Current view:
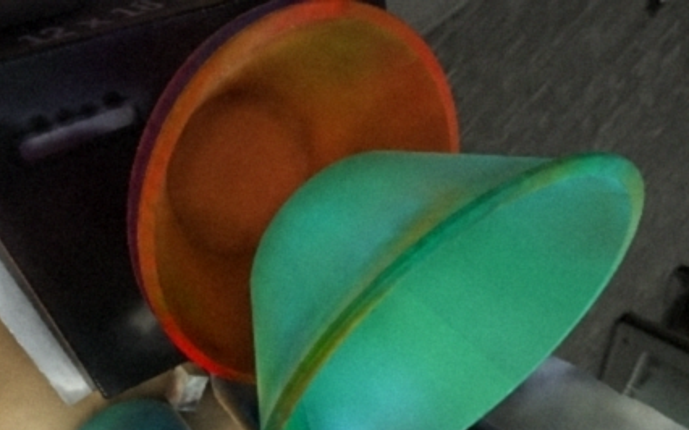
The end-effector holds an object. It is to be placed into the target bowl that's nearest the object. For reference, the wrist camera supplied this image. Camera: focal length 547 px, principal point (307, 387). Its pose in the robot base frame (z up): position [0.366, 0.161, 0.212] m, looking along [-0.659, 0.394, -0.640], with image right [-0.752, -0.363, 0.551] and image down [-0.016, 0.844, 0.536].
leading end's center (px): (336, 244)
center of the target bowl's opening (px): (322, 227)
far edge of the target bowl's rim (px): (412, 283)
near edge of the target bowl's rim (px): (178, 136)
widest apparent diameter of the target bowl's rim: 369 px
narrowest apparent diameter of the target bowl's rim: 273 px
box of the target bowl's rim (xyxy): [155, 20, 450, 374]
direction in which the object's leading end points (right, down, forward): [-0.54, -0.71, 0.45]
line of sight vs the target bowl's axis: 41 degrees
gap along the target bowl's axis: 10 mm
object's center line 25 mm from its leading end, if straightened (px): (388, 277)
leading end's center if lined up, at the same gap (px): (340, 238)
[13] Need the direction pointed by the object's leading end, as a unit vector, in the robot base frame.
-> [0.11, -0.23, -0.97]
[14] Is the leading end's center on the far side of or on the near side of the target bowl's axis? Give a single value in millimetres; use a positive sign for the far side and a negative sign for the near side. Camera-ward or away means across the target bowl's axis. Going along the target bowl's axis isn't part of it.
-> 0
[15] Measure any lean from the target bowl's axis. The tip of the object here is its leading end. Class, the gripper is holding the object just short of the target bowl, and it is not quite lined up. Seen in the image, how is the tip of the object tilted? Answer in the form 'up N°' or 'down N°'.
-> up 12°
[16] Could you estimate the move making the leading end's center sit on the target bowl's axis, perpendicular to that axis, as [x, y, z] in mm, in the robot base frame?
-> [-0.5, -2.3, 0.0]
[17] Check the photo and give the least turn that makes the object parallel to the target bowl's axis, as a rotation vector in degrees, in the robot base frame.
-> [13, 7, 0]
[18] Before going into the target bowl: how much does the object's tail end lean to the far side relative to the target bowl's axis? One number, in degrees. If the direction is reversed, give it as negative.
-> +9
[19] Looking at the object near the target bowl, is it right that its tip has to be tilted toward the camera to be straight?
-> No
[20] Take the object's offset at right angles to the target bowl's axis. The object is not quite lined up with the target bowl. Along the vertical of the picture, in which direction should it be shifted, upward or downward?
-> Upward
